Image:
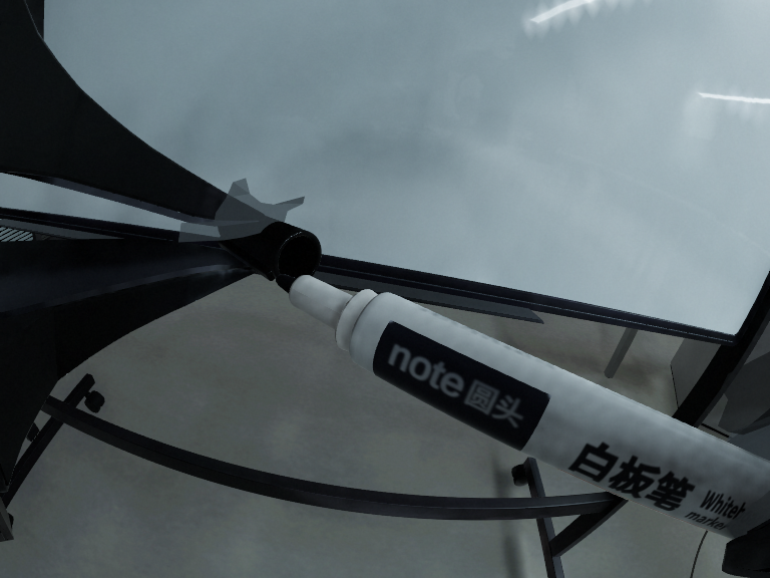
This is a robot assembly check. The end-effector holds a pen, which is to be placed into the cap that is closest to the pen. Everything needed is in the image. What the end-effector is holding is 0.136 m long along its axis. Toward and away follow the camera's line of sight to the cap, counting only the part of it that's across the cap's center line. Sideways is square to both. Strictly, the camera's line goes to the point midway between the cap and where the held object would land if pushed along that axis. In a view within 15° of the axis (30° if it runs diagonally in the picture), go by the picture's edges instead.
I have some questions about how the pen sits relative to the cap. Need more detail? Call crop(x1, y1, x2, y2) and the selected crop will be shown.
crop(200, 200, 400, 400)
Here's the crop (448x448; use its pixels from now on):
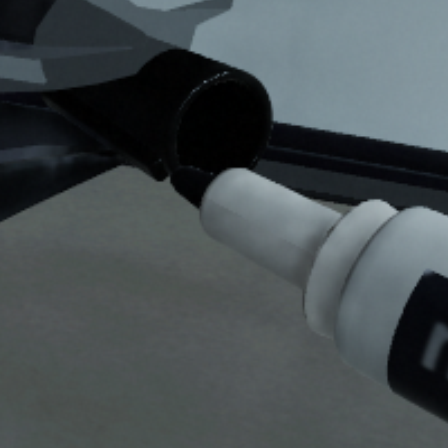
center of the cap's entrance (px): (223, 134)
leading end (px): (173, 174)
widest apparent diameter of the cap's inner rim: 108 px
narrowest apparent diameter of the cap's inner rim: 80 px
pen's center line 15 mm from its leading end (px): (283, 232)
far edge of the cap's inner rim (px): (255, 155)
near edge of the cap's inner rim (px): (188, 111)
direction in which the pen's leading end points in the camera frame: [-0.82, -0.37, 0.43]
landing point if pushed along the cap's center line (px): (159, 164)
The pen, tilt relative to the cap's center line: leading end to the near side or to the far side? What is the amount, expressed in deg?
near side, 8 degrees
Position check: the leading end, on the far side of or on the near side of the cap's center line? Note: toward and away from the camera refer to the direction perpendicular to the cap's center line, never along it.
near side
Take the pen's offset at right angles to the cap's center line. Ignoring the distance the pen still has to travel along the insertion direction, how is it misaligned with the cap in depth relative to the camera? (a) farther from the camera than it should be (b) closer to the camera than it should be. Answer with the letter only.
b
